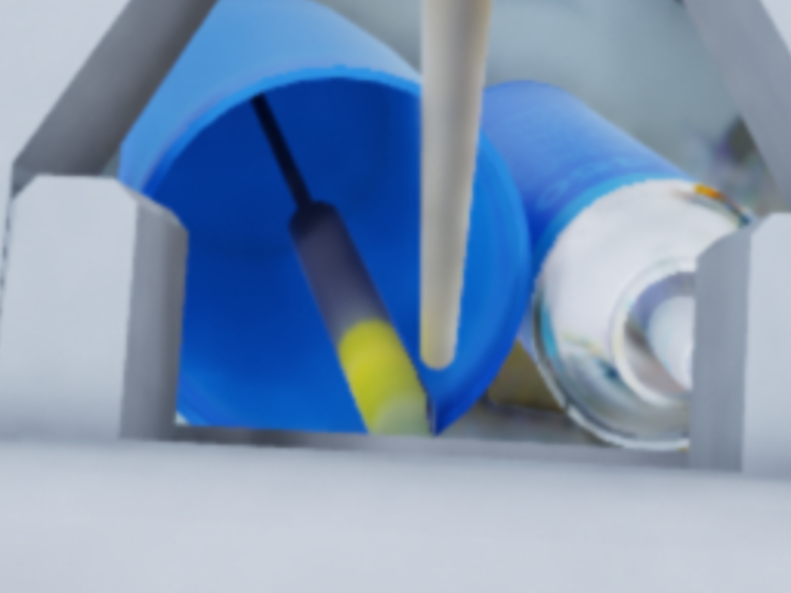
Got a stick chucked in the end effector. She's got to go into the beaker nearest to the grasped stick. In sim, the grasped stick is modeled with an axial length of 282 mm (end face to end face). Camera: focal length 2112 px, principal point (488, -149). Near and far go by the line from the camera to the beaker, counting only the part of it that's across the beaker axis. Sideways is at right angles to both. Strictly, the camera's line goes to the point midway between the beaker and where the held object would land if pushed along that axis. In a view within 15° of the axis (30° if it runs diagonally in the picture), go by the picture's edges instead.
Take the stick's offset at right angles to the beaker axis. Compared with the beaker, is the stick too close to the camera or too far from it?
Too far
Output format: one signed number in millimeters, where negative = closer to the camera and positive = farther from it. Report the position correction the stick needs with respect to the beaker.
-15.9
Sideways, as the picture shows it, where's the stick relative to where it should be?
Too far right
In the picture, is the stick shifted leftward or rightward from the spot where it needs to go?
It's shifted rightward.
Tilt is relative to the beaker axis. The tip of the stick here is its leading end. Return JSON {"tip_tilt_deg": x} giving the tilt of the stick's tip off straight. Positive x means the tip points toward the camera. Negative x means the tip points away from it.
{"tip_tilt_deg": -25.0}
